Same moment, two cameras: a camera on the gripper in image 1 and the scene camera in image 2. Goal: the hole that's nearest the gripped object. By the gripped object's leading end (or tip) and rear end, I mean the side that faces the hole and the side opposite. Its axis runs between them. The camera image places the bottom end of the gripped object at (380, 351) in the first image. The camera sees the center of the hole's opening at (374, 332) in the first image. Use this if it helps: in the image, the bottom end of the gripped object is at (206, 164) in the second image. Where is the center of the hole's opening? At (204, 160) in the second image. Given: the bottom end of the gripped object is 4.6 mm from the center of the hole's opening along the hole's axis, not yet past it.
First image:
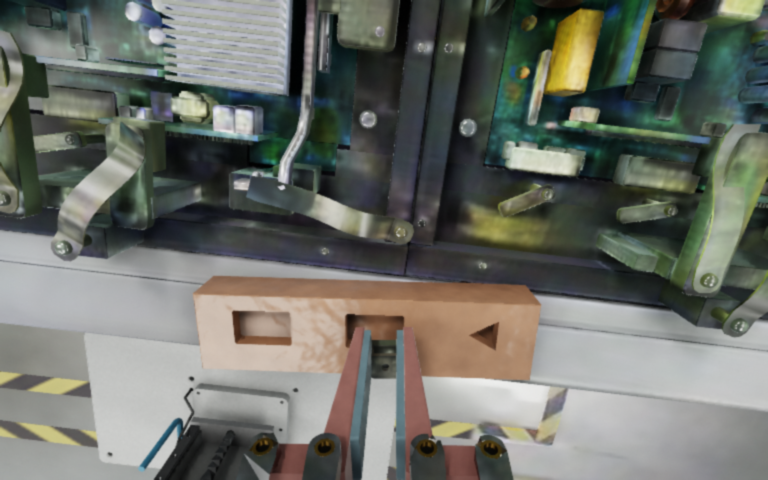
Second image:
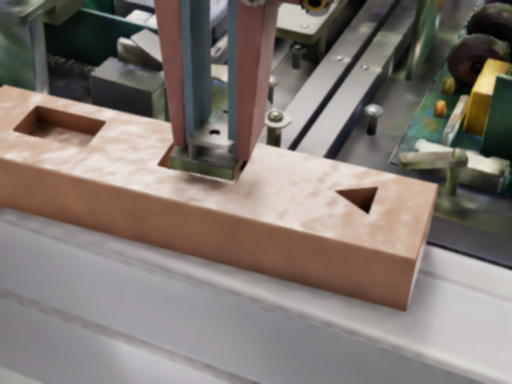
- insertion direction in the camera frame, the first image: [0.02, -0.29, 0.96]
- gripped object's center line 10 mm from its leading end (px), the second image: (206, 140)
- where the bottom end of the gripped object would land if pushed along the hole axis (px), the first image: (381, 346)
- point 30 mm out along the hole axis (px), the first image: (371, 368)

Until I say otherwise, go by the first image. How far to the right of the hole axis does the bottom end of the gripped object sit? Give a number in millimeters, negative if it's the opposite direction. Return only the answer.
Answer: +4

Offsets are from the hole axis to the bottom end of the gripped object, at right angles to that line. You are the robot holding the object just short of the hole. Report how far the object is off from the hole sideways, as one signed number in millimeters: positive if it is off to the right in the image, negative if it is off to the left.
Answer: +4 mm
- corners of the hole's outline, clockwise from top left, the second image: (176, 137), (252, 154), (235, 184), (156, 165)
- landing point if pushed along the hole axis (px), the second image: (206, 174)

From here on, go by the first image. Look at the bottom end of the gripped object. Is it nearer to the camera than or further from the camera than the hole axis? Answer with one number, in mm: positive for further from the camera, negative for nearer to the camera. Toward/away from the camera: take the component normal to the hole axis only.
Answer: +8

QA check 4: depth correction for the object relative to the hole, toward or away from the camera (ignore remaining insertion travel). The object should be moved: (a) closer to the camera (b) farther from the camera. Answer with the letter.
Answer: a
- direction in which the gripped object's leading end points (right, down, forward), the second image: [-0.05, 0.80, 0.60]
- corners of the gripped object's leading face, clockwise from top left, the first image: (356, 340), (404, 339), (404, 362), (357, 362)
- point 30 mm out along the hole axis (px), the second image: (206, 87)

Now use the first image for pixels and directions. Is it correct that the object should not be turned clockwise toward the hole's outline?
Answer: No
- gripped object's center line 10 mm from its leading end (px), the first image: (379, 363)

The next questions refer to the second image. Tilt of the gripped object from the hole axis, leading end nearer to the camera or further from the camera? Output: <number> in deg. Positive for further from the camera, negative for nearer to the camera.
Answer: -1
